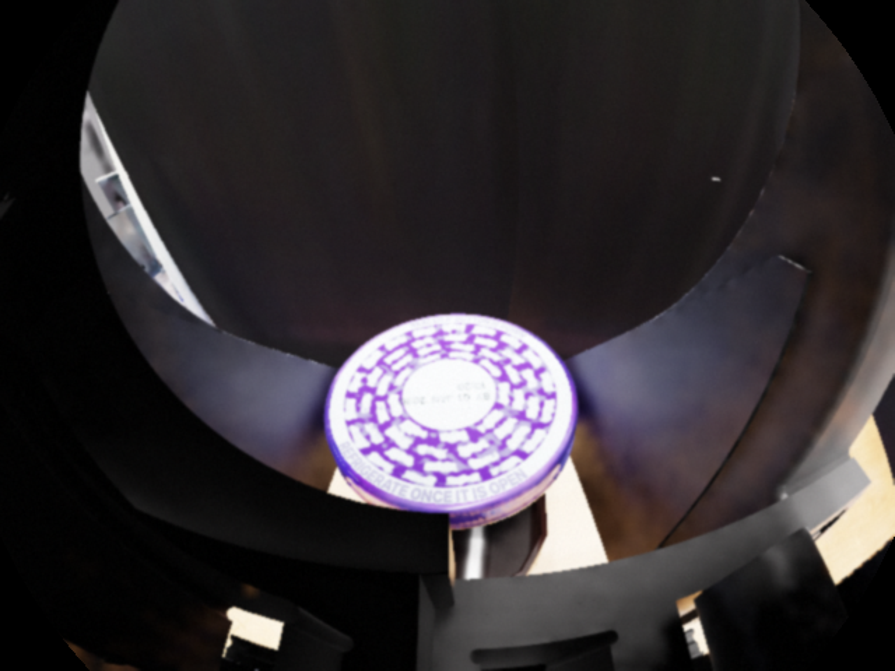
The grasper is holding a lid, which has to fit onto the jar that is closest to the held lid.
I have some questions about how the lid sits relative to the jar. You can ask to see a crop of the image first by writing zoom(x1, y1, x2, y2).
zoom(270, 231, 710, 671)
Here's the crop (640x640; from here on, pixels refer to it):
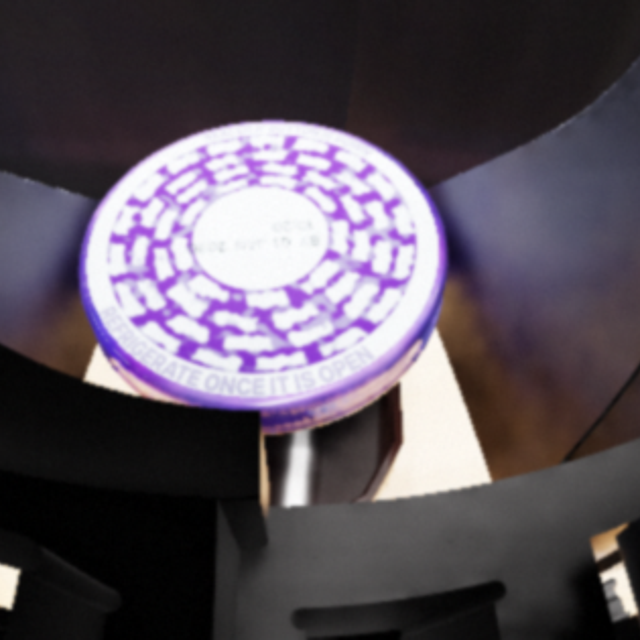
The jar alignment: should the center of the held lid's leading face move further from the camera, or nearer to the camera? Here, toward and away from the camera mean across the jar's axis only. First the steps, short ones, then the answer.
Leading end at (263, 262), jar at (278, 415)
Gap along the axis ≈ 36.9 mm
Pushed straight on, it lands at (269, 330)
Its miss has a component of 85.4 px further from the camera
Scale that way ≈ 3.87 px/mm
Offset = 85.4 / 3.87 = 22.1 mm
Answer: nearer
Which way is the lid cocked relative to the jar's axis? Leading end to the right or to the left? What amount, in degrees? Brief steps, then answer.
Leading end at (263, 262)
10 mm back along its center line: (259, 226)
If it were straight, that would be at (260, 234)
The difference has a component of 0.2 px to the left
At about 5.89 px/mm, that's 0.2 / 5.89 = 0.0 mm
Its tail end leans asin(0.0 / 10) = 0° that way
Answer: 0 degrees
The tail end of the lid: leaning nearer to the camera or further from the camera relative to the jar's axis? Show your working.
Leading end at (263, 262)
10 mm back along its center line: (259, 226)
If it were straight, that would be at (260, 234)
The difference has a component of 8.4 px further from the camera
At about 4.97 px/mm, that's 8.4 / 4.97 = 1.7 mm
Its tail end leans asin(1.7 / 10) = 10° that way, so its leading end points nearer to the camera
Answer: further
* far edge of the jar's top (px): (267, 302)
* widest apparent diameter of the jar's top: 251 px
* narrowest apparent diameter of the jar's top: 233 px
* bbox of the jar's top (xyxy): [153, 302, 404, 536]
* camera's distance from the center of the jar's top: 12.0 cm
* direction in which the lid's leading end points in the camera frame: [0.07, 0.77, 0.63]
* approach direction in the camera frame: [0.06, 0.66, 0.75]
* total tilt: 10 degrees
